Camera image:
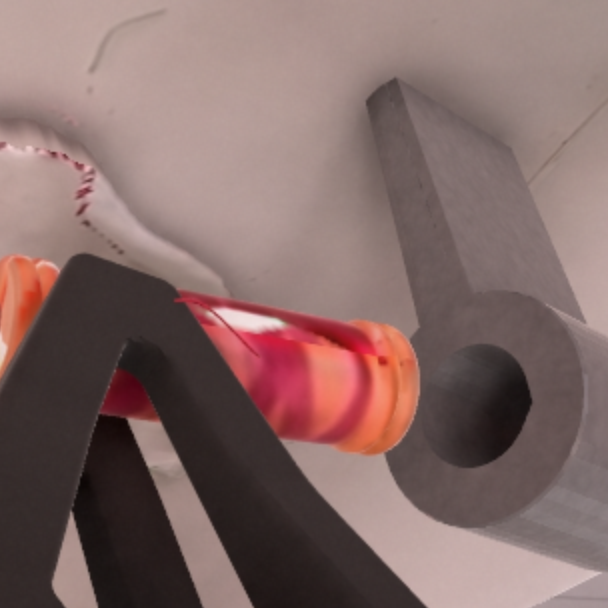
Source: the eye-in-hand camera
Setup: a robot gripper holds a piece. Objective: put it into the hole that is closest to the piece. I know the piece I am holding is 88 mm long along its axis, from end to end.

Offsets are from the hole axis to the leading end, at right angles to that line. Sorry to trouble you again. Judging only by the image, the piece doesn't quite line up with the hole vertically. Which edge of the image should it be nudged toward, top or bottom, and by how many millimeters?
Top, 3 mm
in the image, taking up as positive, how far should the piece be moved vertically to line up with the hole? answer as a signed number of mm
+3 mm
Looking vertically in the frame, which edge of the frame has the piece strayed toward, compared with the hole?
The bottom edge
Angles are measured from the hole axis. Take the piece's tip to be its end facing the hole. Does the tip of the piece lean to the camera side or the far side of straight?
It leans to the camera side, by 9.6°.
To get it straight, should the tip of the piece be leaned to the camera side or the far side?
Lean it 9.6° to the far side.
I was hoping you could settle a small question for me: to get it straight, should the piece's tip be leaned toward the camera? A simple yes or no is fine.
No
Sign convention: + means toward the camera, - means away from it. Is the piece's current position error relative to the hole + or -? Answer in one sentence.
The error is +.
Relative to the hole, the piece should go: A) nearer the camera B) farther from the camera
B
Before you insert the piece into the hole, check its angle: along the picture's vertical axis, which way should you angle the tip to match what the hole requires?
Down
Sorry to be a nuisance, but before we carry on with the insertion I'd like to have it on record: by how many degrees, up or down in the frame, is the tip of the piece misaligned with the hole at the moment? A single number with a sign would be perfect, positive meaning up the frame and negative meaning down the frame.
+10.3°
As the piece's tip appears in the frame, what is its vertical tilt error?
Tip tilted up
